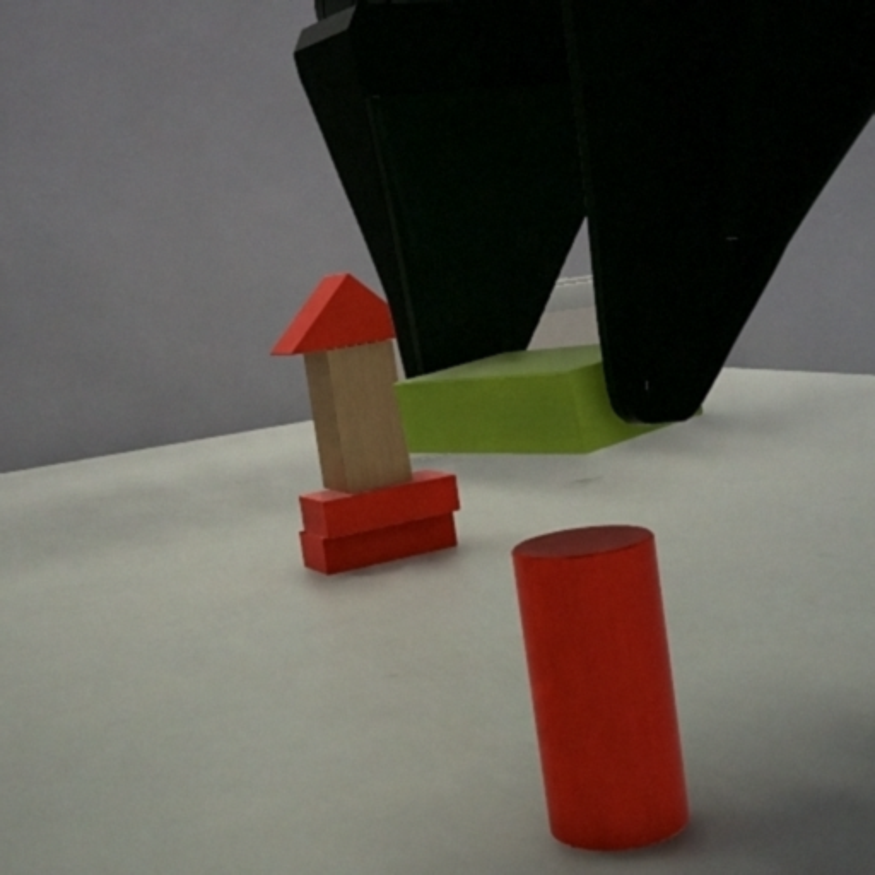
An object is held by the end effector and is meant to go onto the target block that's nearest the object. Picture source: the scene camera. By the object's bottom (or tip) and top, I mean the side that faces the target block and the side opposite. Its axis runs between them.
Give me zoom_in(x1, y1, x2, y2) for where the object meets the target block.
zoom_in(320, 180, 800, 660)
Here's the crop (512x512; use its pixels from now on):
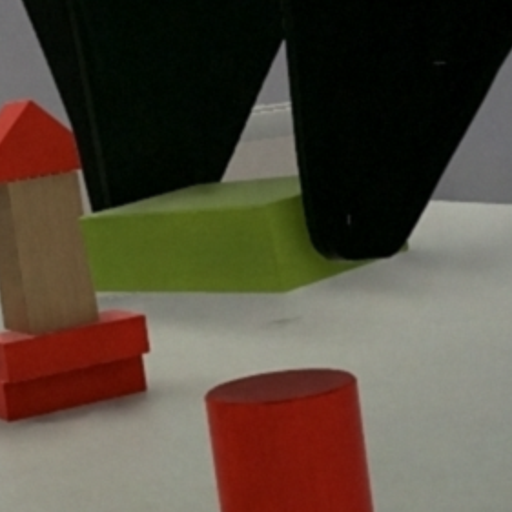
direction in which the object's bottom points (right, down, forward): [0.21, 0.97, 0.13]
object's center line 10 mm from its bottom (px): (231, 212)
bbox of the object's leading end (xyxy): [94, 250, 410, 293]
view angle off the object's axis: 81.5°
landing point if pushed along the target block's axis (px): (259, 385)

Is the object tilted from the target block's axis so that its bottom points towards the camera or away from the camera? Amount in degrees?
1.4° away
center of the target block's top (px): (279, 384)
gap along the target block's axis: 19 mm

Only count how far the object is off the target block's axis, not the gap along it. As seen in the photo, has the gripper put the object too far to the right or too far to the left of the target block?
It has put it too far to the left.

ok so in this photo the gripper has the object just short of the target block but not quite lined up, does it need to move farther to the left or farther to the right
farther to the right
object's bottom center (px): (243, 272)
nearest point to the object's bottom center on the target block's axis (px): (264, 271)

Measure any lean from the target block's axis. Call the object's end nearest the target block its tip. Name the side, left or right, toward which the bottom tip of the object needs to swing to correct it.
left

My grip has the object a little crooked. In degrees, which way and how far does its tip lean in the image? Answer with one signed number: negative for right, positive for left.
-4.0°
